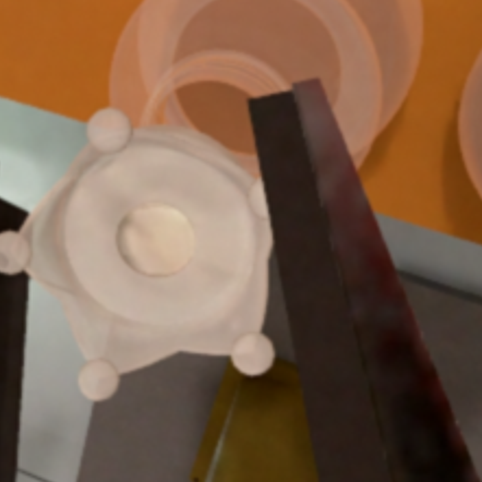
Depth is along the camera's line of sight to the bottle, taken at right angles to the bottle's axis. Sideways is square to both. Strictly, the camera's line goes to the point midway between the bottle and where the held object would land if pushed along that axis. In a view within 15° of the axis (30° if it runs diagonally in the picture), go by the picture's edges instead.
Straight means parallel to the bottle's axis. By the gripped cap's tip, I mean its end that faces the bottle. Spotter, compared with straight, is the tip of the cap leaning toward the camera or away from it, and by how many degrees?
Away from the camera, 14°

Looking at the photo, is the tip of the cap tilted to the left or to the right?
To the left.

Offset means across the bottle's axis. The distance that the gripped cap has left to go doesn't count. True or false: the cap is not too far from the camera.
False
